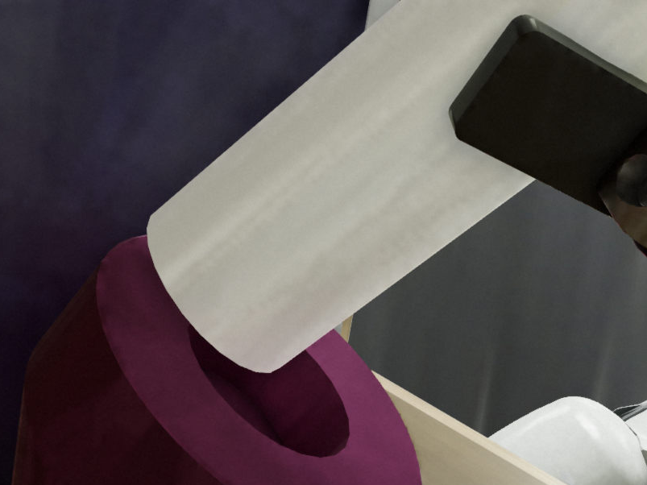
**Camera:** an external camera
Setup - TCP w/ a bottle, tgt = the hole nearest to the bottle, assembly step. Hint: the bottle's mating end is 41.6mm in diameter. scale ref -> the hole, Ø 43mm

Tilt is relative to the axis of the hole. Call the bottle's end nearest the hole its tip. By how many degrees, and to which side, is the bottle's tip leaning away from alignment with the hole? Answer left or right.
10 degrees, left
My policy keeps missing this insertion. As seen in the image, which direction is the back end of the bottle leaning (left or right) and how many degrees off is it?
Right, 10 degrees
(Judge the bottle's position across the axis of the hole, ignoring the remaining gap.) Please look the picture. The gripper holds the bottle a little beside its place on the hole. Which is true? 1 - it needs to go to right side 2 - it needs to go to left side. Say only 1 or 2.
1
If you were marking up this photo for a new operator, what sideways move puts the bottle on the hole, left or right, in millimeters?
Right, 20 mm
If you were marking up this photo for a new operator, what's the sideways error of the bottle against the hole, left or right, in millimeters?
Left, 20 mm
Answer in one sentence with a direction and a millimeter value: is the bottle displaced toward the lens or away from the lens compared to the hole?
It is displaced 1 mm away from the lens.
